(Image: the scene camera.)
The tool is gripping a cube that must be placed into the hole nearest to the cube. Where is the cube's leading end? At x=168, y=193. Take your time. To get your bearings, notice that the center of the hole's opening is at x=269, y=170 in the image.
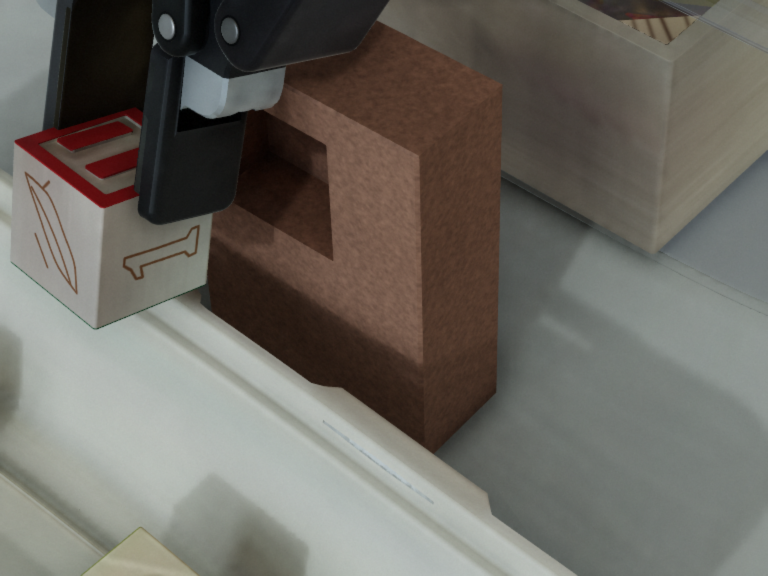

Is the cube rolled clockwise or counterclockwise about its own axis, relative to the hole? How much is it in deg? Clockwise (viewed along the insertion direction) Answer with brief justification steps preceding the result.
Across its leading end, its midline runs from x=163, y=251 to x=173, y=133
Matched to the hole, that would run from x=161, y=250 to x=174, y=134
So it's rolled about 2° counterclockwise
=> Counterclockwise, 2°
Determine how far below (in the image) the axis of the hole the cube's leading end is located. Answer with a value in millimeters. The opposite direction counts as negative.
-9.7
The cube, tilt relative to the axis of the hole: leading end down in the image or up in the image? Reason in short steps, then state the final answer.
Leading end at x=168, y=193
20 mm back along its center line: x=92, y=221
If it were straight, that would be at x=101, y=246
The difference has a component of 25.2 px up in the image
At about 4.86 px/mm, that's 25.2 / 4.86 = 5.2 mm
Its tail end leans asin(5.2 / 20) = 15° that way, so its leading end points down in the image
=> Down
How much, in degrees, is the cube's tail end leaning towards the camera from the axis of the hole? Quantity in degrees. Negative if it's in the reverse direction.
7
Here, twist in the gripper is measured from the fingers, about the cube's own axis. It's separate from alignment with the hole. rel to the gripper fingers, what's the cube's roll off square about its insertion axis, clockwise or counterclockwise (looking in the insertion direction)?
clockwise
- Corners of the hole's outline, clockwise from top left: x=203, y=76, x=326, y=145, x=333, y=261, x=217, y=193
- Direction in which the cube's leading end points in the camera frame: [0.72, -0.32, 0.62]
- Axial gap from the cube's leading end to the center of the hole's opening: 22.5 mm
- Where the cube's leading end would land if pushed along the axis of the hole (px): x=239, y=136
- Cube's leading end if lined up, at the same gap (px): x=198, y=227
